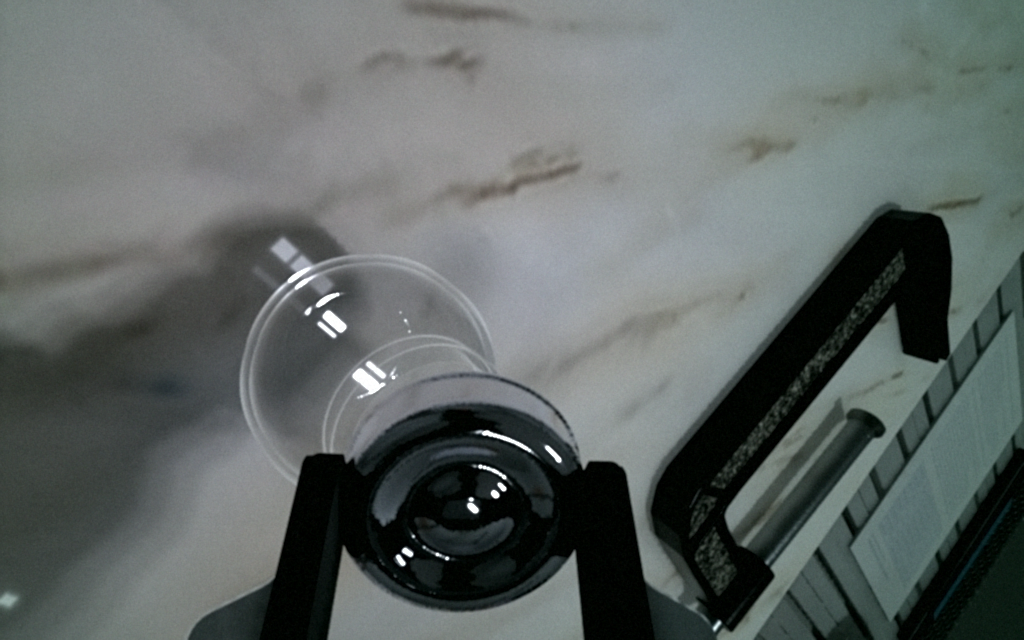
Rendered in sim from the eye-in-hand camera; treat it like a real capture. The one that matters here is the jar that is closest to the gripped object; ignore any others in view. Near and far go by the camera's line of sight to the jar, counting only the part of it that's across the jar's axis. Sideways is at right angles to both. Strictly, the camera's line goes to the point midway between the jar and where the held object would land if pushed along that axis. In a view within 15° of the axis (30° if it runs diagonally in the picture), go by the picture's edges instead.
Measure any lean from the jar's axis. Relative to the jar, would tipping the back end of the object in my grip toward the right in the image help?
Yes

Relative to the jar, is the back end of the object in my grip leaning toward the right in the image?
No

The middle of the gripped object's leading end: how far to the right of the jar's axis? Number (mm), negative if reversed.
-0.2

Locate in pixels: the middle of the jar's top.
(436, 444)

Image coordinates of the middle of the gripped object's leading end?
(464, 476)

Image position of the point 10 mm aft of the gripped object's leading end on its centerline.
(465, 505)

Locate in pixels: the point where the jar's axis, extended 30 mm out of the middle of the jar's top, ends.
(496, 511)

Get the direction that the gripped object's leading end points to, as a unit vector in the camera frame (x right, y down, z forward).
[-0.10, -0.33, 0.94]

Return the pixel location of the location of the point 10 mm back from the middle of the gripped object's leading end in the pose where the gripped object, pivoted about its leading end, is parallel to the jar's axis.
(485, 500)

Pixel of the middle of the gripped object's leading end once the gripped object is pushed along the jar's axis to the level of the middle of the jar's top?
(435, 445)
